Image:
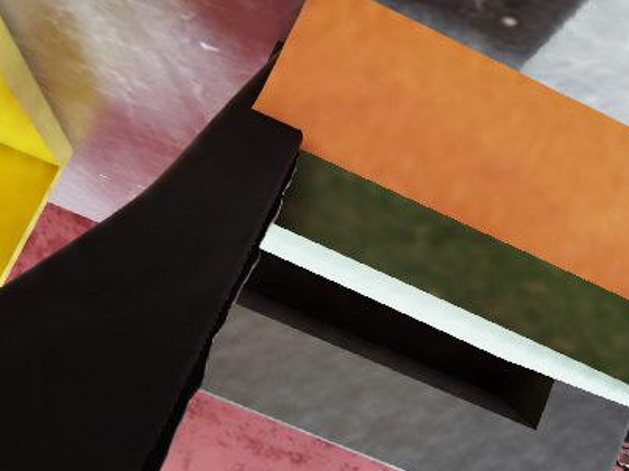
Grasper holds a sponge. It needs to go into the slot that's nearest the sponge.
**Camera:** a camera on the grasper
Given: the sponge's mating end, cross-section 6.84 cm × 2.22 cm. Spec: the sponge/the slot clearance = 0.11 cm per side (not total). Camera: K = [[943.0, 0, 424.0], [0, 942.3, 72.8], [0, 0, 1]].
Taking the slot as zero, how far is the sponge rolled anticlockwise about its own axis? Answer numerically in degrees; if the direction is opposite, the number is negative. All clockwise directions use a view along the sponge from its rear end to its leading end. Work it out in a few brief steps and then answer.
Across its leading end, its midline runs from [355, 293] to [399, 193]
Matched to the slot, that would run from [356, 293] to [398, 192]
So it's rolled about 1° clockwise
Final answer: -1

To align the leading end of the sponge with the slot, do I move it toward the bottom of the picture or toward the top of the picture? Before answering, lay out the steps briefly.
Leading end at [377, 242], slot at [410, 315]
Gap along the axis ≈ 7.9 mm
Pushed straight in, it lands at [372, 239]
Its miss has a component of 76.2 px toward the top of the picture
Scale that way ≈ 4.74 px/mm
Offset = 76.2 / 4.74 = 16.1 mm
Final answer: down

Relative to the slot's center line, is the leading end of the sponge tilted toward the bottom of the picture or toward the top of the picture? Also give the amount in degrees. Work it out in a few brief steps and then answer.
Leading end at [377, 242]
50 mm back along its center line: [436, 242]
If it were straight, that would be at [421, 266]
The difference has a component of 23.4 px toward the top of the picture
At about 6.55 px/mm, that's 23.4 / 6.55 = 3.6 mm
Its rear end leans asin(3.6 / 50) = 4° that way, so its leading end points toward the bottom of the picture
Final answer: 4° down

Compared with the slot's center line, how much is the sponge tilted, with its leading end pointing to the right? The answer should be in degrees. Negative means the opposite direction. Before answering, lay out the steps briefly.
Leading end at [377, 242]
50 mm back along its center line: [436, 242]
If it were straight, that would be at [421, 266]
The difference has a component of 14.6 px to the right
At about 6.35 px/mm, that's 14.6 / 6.35 = 2.3 mm
Its rear end leans asin(2.3 / 50) = 3° that way, so its leading end points to the left
Final answer: -3

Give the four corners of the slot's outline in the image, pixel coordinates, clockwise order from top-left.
[282, 197], [576, 323], [536, 430], [234, 305]

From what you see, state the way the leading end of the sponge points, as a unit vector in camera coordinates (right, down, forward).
[-0.23, 0.17, 0.96]

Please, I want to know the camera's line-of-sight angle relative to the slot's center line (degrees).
13

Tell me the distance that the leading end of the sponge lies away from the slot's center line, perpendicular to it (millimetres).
18.1
